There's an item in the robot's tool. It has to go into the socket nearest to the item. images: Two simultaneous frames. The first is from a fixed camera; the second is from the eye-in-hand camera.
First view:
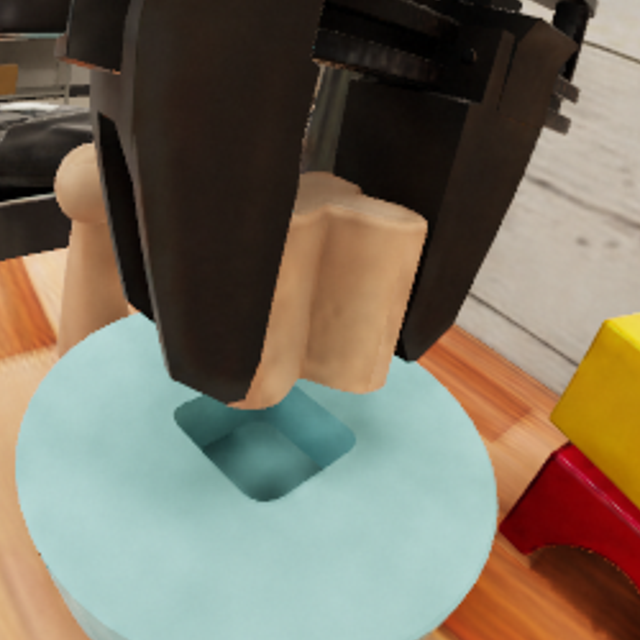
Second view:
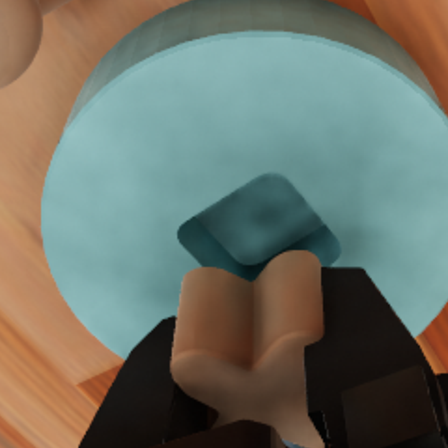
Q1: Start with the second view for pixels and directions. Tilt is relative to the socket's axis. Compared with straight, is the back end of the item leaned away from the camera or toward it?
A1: Toward the camera
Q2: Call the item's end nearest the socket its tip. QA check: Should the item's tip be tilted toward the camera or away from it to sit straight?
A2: The tip should be tilted 5° toward the camera.
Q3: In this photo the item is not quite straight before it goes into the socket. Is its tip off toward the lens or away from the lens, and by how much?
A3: Away from the lens, 5°
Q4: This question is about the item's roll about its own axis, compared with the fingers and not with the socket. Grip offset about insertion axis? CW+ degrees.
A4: +10°
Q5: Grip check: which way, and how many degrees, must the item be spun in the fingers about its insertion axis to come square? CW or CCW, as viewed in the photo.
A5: CCW 10°
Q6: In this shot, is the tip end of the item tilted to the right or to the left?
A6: It's tilted to the right.
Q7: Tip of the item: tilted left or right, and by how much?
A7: Right by 2°
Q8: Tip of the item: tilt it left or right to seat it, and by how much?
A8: Left by 2°
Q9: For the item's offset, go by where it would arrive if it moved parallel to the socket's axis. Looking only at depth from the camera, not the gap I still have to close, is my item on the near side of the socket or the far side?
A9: It's on the far side.
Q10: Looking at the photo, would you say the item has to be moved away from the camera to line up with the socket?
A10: No
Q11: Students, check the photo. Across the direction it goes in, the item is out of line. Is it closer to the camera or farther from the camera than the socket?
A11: Farther
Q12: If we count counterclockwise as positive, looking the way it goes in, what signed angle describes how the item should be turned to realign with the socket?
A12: 23°
